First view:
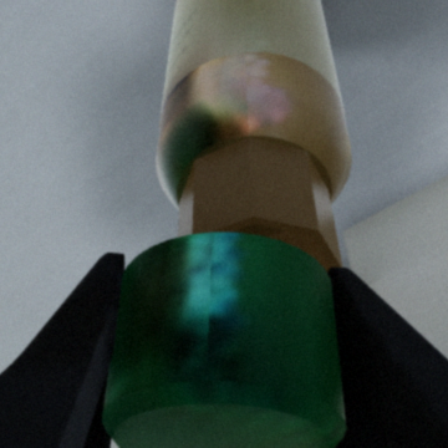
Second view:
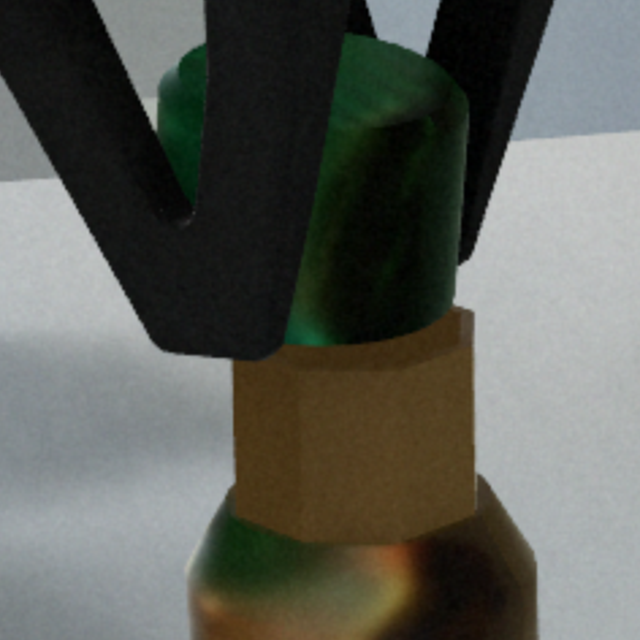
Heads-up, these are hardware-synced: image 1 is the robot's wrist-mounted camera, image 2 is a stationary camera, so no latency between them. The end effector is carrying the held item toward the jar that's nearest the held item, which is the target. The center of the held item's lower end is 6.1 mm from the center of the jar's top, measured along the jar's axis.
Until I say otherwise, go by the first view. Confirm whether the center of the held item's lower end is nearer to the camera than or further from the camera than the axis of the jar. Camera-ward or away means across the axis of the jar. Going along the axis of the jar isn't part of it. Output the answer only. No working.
nearer
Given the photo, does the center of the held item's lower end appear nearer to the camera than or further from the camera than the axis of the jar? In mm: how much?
3 mm nearer
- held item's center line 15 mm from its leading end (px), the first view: (225, 387)
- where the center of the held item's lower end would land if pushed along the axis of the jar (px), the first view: (224, 263)
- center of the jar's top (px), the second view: (352, 327)
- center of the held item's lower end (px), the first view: (225, 293)
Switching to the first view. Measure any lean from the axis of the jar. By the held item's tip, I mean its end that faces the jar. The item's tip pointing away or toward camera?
toward
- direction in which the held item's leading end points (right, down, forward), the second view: [-0.08, 0.92, 0.39]
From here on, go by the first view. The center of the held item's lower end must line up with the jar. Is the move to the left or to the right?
right
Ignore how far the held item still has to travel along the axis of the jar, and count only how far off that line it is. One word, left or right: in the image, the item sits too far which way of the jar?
left
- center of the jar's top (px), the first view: (257, 275)
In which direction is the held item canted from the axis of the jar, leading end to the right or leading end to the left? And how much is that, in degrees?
1.0 degrees right
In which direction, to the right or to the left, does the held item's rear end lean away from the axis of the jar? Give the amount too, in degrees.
1.0 degrees left
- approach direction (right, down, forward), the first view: [0.04, -0.71, 0.71]
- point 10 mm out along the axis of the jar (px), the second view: (350, 236)
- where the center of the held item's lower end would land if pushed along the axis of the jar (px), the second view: (303, 339)
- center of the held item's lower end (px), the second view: (301, 283)
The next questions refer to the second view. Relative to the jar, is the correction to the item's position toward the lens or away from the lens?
Away from the lens
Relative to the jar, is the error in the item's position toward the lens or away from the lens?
Toward the lens
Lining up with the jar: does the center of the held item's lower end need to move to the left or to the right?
right
